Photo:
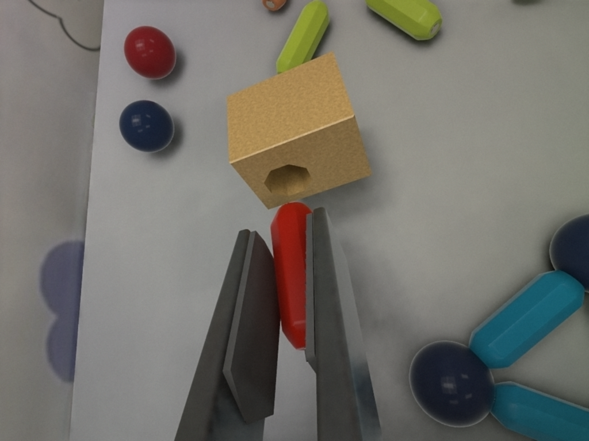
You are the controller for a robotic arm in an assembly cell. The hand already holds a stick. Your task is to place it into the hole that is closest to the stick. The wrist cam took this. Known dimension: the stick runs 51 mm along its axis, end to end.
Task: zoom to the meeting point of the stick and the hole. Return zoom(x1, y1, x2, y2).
zoom(170, 110, 380, 320)
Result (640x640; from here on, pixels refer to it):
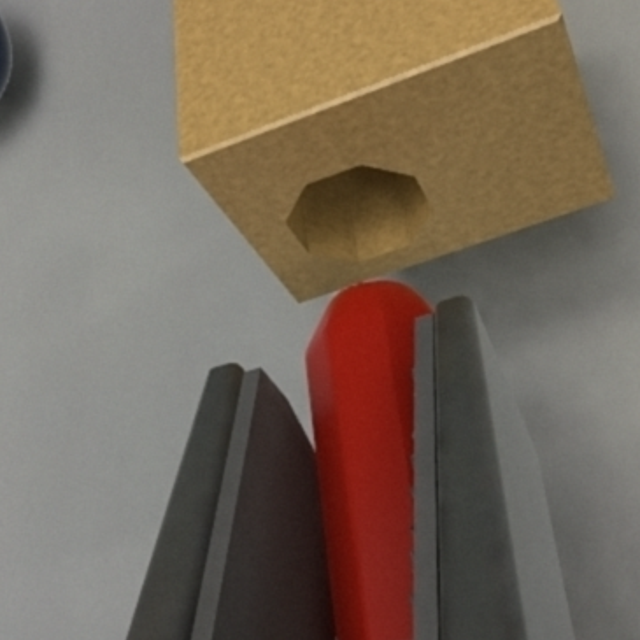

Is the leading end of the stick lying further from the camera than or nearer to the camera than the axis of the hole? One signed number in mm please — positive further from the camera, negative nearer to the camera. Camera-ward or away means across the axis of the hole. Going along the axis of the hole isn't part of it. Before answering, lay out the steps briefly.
Leading end at (372, 301), hole at (359, 216)
Gap along the axis ≈ 14.0 mm
Pushed straight in, it lands at (359, 216)
Its miss has a component of 0.3 px nearer to the camera
Scale that way ≈ 4.87 px/mm
Offset = 0.3 / 4.87 = 0.1 mm
Final answer: -0.1

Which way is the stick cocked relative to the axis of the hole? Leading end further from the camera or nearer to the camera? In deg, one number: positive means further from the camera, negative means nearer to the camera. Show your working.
Leading end at (372, 301)
30 mm back along its center line: (407, 533)
If it were straight, that would be at (407, 522)
The difference has a component of 12.3 px further from the camera
At about 3.56 px/mm, that's 12.3 / 3.56 = 3.5 mm
Its rear end leans asin(3.5 / 30) = 7° that way, so its leading end points nearer to the camera
Final answer: -7
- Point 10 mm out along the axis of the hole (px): (369, 276)
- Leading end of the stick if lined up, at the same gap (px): (373, 301)
